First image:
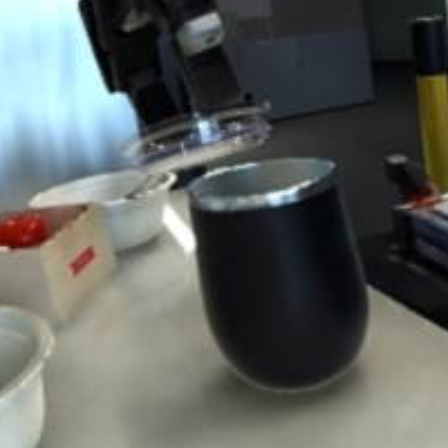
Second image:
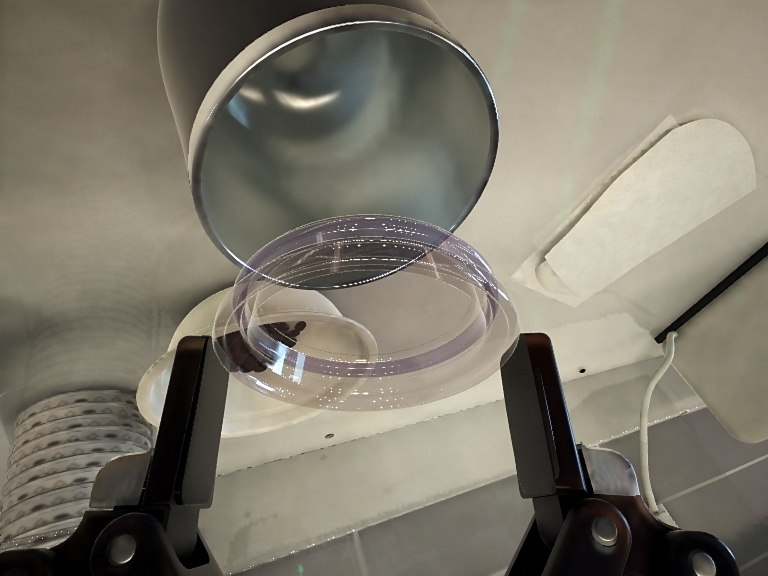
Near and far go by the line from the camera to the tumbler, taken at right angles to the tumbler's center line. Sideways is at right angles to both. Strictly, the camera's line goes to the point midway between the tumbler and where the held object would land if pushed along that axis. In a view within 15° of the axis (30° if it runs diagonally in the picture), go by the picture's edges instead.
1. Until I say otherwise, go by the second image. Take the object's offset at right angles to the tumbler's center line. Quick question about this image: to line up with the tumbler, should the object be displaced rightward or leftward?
It should be displaced rightward.

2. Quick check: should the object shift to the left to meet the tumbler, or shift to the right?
It should shift to the right.

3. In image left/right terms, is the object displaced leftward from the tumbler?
Yes

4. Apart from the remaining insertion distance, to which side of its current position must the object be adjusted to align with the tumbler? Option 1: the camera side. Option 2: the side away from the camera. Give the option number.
1

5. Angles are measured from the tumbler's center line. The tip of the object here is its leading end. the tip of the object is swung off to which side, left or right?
right

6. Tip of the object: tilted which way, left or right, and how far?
16° to the right
